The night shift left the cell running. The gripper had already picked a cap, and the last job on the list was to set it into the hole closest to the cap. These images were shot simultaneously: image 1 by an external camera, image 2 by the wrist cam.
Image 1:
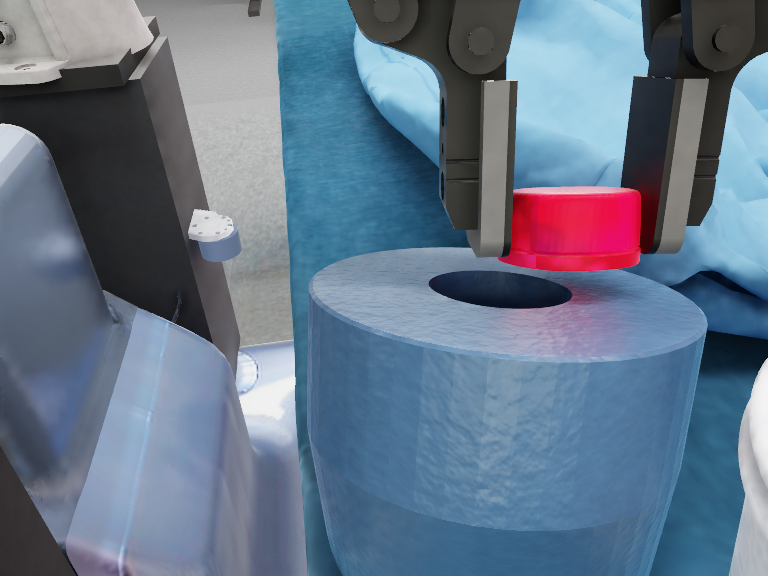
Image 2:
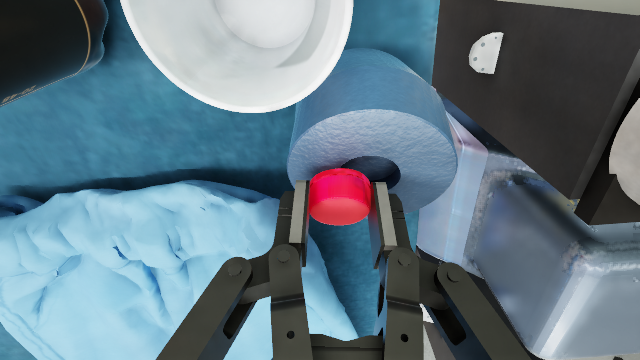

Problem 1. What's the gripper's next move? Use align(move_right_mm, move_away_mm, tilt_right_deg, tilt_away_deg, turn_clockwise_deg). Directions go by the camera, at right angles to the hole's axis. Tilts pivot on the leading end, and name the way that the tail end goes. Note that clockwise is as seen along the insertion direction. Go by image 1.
align(-14.5, -4.9, 4, -3, 0)
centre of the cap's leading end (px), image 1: (566, 260)
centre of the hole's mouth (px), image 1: (499, 287)
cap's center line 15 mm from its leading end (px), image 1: (569, 195)
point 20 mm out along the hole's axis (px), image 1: (507, 201)
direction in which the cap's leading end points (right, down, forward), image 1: [0.01, 0.98, 0.20]
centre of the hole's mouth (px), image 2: (368, 176)
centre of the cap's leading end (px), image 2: (339, 185)
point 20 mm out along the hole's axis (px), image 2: (369, 207)
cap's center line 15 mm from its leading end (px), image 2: (339, 211)
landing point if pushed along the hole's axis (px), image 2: (340, 175)
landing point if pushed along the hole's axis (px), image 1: (563, 288)
